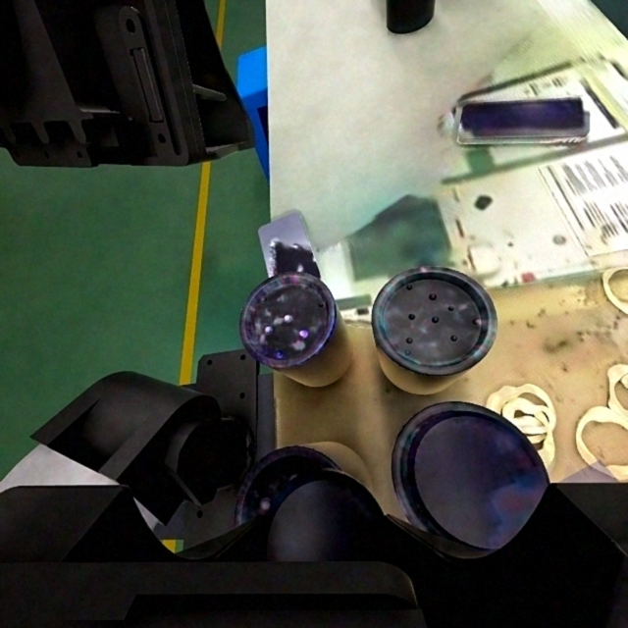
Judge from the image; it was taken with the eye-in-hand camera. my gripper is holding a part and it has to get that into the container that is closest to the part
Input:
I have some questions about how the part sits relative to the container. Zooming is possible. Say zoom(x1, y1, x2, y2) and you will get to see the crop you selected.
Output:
zoom(130, 258, 500, 628)
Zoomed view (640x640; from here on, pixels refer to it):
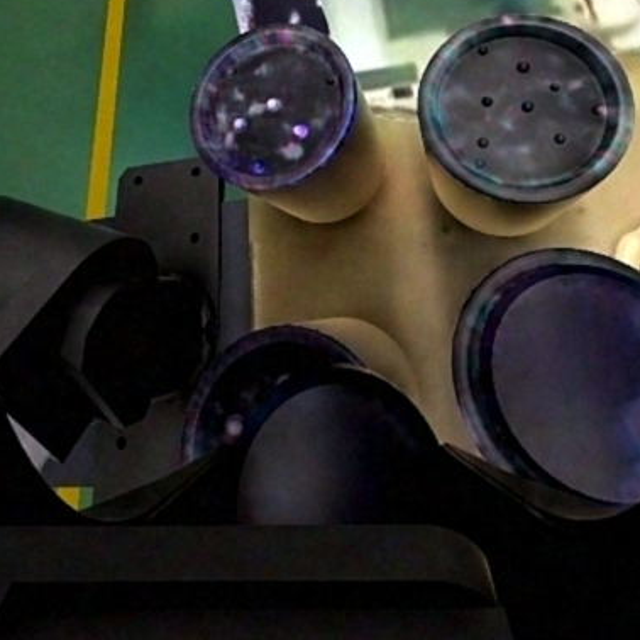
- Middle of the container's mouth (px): (283, 453)
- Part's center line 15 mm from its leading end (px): (338, 497)
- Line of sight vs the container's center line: 22 degrees
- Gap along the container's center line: 9 mm
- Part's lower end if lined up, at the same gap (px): (273, 461)
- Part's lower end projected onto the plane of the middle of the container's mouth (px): (343, 469)
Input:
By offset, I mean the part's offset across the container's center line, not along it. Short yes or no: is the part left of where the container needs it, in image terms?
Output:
No
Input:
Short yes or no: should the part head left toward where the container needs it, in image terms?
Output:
Yes
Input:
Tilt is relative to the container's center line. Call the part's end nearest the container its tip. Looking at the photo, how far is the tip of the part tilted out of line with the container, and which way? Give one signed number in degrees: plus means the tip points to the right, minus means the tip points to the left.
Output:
-14°
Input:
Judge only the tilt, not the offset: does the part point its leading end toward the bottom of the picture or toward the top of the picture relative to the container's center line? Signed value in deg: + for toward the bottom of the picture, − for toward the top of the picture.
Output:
1
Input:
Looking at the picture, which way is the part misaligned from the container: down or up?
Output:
Down
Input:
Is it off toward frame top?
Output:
No
